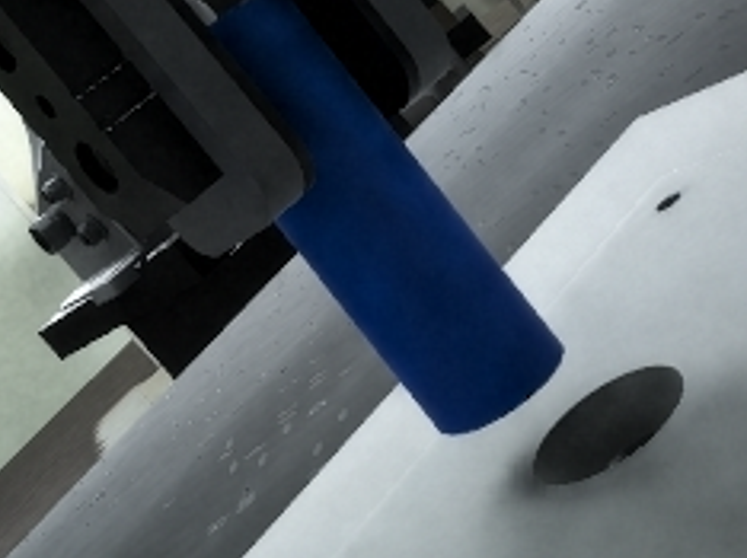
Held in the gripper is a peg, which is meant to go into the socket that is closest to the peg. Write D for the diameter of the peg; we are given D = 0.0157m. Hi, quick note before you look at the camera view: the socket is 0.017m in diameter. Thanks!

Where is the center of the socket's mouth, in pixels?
(605, 423)
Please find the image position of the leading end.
(502, 391)
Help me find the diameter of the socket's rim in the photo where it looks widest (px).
175 px
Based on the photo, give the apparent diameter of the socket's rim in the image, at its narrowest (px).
72 px
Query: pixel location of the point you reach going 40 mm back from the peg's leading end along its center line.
(268, 94)
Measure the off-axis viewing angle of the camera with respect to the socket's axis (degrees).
67 degrees
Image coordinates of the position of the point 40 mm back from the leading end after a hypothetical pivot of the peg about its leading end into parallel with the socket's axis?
(253, 106)
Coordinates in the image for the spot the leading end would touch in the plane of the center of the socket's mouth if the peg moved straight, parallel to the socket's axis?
(544, 439)
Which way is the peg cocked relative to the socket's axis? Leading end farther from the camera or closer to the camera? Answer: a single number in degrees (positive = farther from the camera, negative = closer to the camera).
-3
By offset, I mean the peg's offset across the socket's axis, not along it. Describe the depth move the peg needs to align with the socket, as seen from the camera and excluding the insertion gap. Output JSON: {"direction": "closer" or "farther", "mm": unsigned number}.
{"direction": "closer", "mm": 5.8}
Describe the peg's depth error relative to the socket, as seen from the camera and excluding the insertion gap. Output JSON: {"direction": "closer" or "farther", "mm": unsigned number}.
{"direction": "farther", "mm": 5.8}
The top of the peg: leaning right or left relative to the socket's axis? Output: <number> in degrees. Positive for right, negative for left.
3
